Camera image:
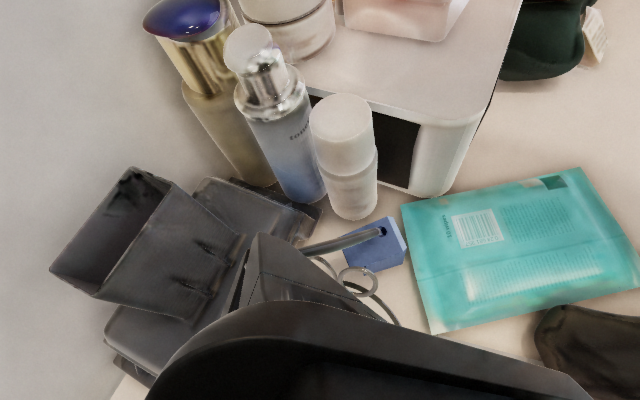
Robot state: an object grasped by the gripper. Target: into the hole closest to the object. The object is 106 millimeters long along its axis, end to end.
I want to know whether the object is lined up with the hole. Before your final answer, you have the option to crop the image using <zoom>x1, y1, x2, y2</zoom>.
<zoom>320, 190, 420, 290</zoom>
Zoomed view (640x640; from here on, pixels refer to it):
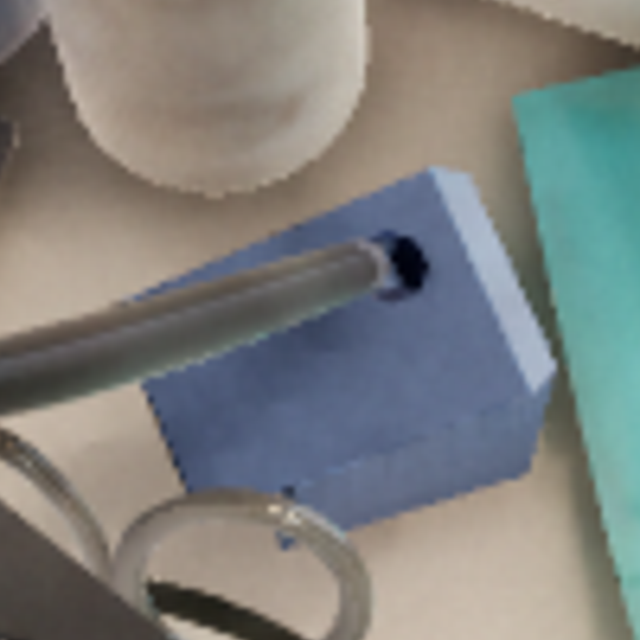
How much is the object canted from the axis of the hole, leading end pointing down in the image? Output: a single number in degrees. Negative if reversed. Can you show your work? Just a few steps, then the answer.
Leading end at (359, 267)
50 mm back along its center line: (111, 336)
If it were straight, that would be at (246, 286)
The difference has a component of 52.9 px down in the image
At about 14.94 px/mm, that's 52.9 / 14.94 = 3.5 mm
Its rear end leans asin(3.5 / 50) = 4° that way, so its leading end points up in the image
Final answer: -4
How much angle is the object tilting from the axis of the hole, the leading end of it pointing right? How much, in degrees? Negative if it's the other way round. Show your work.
Leading end at (359, 267)
50 mm back along its center line: (111, 336)
If it were straight, that would be at (246, 286)
The difference has a component of 138.9 px left
At about 14.49 px/mm, that's 138.9 / 14.49 = 9.6 mm
Its rear end leans asin(9.6 / 50) = 11° that way, so its leading end points right
Final answer: 11
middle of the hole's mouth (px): (391, 267)
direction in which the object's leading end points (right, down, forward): [0.49, -0.01, 0.87]
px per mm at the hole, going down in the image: 10.8
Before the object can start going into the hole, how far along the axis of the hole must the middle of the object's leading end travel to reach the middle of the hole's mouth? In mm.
Unclear when looking along the axis: probably 0 to 18 mm. A look from the side would settle it.
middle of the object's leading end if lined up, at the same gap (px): (378, 269)
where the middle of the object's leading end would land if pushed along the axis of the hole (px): (372, 265)
